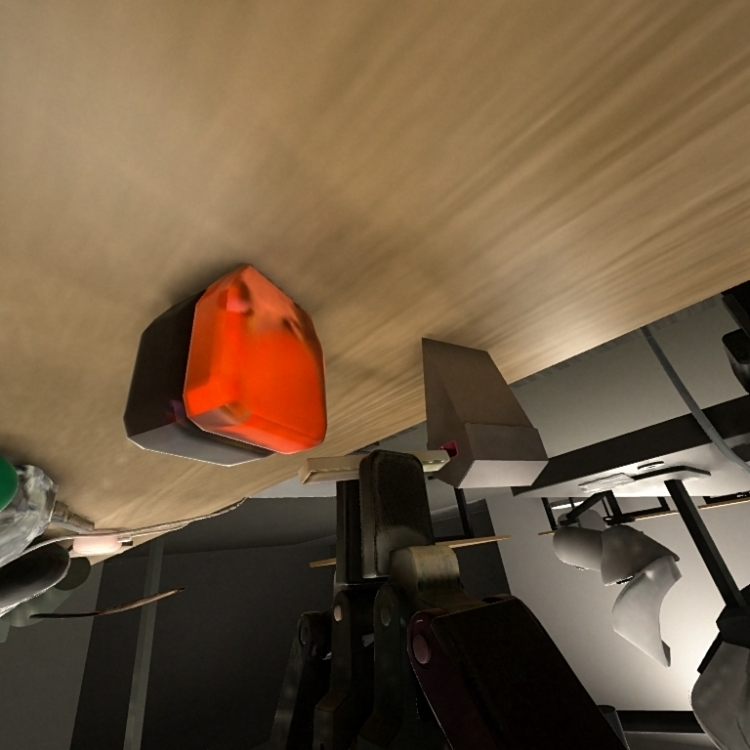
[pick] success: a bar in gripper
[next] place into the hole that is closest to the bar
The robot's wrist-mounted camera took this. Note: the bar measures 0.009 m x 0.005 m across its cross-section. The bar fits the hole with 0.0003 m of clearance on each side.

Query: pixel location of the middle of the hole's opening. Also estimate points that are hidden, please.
(448, 451)
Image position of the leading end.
(441, 460)
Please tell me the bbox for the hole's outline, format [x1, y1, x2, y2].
[439, 440, 457, 461]
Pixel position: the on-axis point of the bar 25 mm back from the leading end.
(391, 464)
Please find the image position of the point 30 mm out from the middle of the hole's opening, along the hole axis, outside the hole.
(385, 449)
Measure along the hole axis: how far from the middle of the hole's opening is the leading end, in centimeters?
0.3 cm
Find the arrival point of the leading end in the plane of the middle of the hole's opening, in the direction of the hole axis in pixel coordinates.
(448, 460)
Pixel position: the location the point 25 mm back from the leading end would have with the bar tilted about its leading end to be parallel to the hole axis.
(389, 459)
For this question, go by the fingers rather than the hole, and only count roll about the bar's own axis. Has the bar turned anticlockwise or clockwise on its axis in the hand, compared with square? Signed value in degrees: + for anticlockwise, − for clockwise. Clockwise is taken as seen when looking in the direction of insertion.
12
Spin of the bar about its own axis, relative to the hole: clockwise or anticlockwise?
anticlockwise
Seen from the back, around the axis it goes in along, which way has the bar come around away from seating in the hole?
Counterclockwise
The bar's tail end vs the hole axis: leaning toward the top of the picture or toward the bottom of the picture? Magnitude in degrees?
4° down
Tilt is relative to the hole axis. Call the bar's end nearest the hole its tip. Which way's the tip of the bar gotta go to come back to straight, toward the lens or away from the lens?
Toward
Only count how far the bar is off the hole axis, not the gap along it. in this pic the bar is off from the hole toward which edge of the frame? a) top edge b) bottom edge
b
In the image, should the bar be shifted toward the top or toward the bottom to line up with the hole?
Toward the top
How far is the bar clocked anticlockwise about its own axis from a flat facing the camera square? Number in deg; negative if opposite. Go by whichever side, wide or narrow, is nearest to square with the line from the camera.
26
